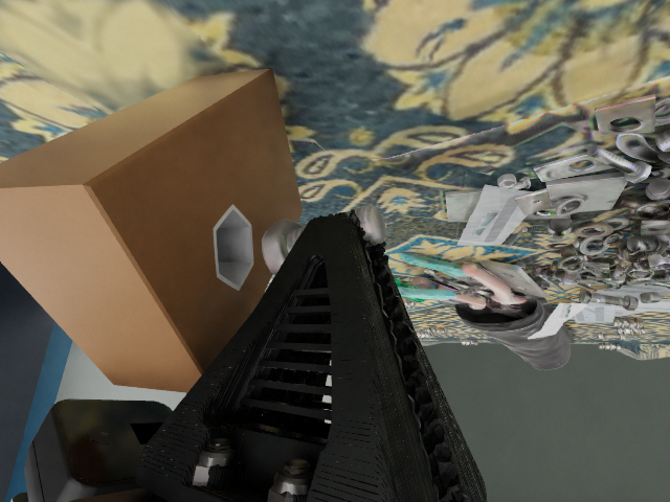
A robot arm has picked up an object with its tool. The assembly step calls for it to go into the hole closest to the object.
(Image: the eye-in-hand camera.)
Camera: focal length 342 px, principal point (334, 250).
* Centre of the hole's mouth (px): (235, 248)
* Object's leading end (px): (280, 253)
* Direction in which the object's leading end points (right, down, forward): [-0.84, 0.24, 0.50]
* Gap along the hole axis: 16.8 mm
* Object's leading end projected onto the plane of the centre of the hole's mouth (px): (236, 252)
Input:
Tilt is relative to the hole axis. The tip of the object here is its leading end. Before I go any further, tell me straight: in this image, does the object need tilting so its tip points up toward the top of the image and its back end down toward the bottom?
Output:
Yes
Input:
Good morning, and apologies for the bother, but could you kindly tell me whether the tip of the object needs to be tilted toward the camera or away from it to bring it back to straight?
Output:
Toward
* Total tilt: 23°
